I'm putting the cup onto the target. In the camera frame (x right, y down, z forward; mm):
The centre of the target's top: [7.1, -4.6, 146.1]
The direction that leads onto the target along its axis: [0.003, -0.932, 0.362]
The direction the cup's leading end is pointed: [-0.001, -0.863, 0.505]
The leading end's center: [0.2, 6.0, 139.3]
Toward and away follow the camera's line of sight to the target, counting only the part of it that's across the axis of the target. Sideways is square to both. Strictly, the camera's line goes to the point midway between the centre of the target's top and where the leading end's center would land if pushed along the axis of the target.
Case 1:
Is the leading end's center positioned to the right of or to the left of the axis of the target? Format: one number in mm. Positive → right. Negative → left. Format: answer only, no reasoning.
-6.8
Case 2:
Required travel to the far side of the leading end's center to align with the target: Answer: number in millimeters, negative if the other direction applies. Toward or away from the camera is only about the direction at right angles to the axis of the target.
+2.7
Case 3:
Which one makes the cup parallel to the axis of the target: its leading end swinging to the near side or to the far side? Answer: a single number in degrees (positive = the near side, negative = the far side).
+9.1
